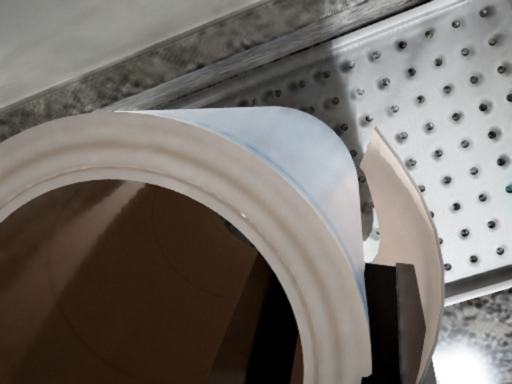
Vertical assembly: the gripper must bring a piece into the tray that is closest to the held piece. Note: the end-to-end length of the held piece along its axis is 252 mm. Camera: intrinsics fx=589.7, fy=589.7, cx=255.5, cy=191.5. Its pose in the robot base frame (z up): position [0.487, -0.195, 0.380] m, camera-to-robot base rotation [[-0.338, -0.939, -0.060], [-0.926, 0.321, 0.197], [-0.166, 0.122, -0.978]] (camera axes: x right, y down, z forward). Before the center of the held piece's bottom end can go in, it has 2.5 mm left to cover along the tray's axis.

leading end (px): [273, 193]
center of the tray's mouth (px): [275, 213]
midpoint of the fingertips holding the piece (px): [331, 294]
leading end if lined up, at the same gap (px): [275, 213]
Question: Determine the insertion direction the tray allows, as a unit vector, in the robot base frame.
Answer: [0.00, 0.00, -1.00]
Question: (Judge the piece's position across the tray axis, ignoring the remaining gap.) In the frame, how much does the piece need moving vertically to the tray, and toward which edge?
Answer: 12.9 mm, toward the bottom edge
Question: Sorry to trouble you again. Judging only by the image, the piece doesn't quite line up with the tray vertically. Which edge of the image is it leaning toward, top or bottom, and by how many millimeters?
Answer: Top, 12.9 mm
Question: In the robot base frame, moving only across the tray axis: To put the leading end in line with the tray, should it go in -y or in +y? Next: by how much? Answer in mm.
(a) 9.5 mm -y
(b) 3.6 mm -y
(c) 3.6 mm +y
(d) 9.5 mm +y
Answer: c
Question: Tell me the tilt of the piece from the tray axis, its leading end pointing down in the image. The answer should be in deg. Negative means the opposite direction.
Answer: -0.8
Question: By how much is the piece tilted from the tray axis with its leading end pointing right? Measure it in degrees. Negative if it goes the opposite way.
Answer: -0.4
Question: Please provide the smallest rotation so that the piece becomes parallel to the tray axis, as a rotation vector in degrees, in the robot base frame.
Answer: [0, 1, 0]
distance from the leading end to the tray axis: 12.9 mm
